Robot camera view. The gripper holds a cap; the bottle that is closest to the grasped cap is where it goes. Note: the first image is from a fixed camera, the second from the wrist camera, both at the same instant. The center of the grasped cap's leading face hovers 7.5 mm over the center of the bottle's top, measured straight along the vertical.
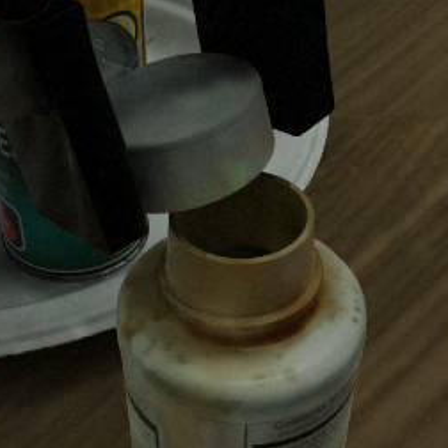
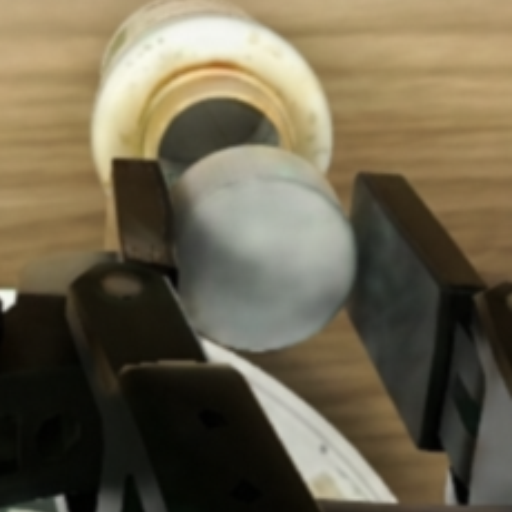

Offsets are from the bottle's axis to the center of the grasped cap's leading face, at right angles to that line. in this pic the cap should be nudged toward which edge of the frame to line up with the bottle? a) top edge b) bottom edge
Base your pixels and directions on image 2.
a
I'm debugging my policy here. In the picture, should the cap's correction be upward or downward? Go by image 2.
Upward
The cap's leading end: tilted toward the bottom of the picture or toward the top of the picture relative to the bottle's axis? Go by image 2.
up
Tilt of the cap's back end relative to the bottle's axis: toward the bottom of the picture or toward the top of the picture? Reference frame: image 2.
down
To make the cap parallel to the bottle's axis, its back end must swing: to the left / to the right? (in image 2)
left
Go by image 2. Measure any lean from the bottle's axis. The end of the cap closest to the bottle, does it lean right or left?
It leans left.
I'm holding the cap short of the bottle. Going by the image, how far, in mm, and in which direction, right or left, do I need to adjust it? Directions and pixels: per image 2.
3.4 mm, left
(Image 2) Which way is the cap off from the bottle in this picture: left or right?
right
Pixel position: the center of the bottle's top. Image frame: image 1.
(240, 213)
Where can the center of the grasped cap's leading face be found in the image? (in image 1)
(183, 160)
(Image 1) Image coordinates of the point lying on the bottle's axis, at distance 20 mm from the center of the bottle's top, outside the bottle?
(244, 105)
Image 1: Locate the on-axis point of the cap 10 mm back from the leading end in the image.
(169, 105)
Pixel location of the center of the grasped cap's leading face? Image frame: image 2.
(248, 231)
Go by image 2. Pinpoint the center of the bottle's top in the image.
(221, 161)
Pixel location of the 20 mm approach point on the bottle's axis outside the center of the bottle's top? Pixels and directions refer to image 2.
(233, 190)
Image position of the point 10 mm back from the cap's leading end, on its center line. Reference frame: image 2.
(261, 263)
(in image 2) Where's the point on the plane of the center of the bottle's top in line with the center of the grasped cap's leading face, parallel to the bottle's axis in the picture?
(243, 218)
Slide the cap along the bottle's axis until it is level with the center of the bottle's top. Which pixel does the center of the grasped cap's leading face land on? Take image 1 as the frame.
(184, 198)
